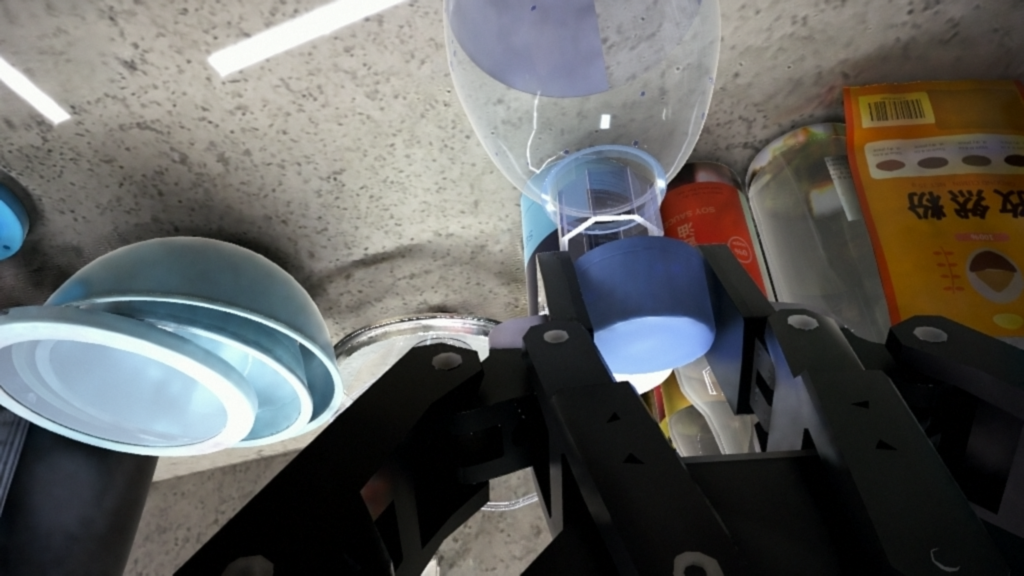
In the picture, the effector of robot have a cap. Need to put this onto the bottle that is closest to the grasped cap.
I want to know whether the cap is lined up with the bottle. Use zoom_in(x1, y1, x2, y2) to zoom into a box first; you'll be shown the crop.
zoom_in(490, 140, 750, 400)
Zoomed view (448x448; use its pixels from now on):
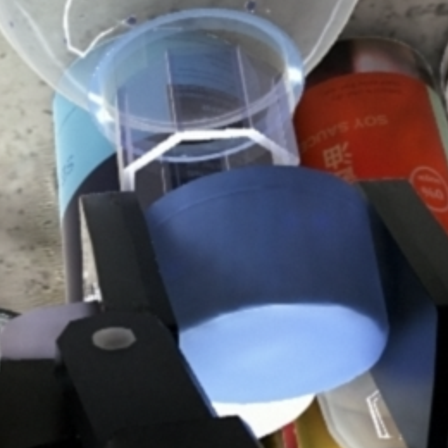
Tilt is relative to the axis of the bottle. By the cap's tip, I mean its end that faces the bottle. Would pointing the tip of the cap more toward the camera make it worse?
Yes
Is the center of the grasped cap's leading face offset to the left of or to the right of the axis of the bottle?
Right
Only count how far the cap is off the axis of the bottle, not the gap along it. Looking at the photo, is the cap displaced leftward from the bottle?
No
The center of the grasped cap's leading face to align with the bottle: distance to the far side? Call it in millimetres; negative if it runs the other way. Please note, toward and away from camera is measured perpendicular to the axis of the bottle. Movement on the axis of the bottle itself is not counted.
+0.5
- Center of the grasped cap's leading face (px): (248, 229)
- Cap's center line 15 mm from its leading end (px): (264, 333)
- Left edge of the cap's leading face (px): (133, 246)
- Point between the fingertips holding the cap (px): (240, 253)
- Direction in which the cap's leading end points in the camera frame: [-0.05, -0.86, 0.51]
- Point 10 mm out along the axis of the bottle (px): (218, 247)
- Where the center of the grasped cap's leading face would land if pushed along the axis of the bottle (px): (240, 179)
